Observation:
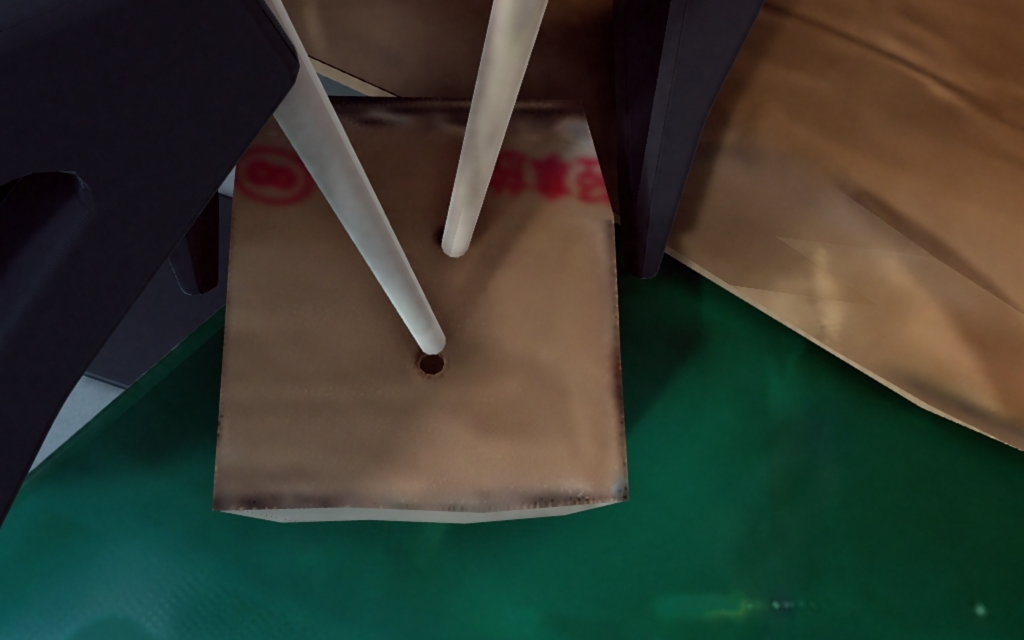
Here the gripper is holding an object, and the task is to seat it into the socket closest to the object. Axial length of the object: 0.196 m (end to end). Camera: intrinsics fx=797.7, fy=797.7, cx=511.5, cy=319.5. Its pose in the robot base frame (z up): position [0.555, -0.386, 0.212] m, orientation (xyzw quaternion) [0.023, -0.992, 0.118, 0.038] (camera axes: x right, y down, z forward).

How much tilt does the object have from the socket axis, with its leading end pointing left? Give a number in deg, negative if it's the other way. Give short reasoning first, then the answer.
Leading end at (433,342)
50 mm back along its center line: (376,241)
If it were straight, that would be at (426,255)
The difference has a component of 50.8 px left
At about 8.57 px/mm, that's 50.8 / 8.57 = 5.9 mm
Its top leans asin(5.9 / 50) = 7° that way, so its leading end points right
=> -7
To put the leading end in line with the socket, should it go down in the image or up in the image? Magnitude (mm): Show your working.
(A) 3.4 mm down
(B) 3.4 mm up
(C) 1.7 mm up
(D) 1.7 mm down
Leading end at (433,342), socket at (431,362)
Gap along the axis ≈ 0.8 mm
Pushed straight in, it lands at (433,343)
Its miss has a component of 18.6 px up in the image
Scale that way ≈ 5.5 px/mm
Offset = 18.6 / 5.5 = 3.4 mm
=> A
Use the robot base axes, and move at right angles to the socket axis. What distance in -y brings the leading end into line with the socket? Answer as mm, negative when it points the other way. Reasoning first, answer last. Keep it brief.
Move right ≈ -0.2 mm, along [-1.00, -0.04, 0.00]
Move down in the image ≈ 3.4 mm, along [-0.04, 1.00, 0.00]
y: -0.2 × -0.04 + 3.4 × 1.0 = 3.4 mm
=> -3.4
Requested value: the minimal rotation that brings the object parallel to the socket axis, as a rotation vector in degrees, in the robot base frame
[-2, -7, 0]
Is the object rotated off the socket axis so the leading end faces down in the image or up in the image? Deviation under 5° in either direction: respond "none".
none
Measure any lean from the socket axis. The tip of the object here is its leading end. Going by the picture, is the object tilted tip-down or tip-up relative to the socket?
tip-down
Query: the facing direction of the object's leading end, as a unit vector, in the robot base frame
[-0.12, 0.03, -0.99]
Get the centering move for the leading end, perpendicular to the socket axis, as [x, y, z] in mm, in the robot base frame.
[0.0, 3.4, 0.0]
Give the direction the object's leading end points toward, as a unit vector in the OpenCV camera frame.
[0.04, 0.27, 0.96]
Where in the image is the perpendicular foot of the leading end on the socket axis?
(431,361)
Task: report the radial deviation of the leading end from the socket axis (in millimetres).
3.4 mm
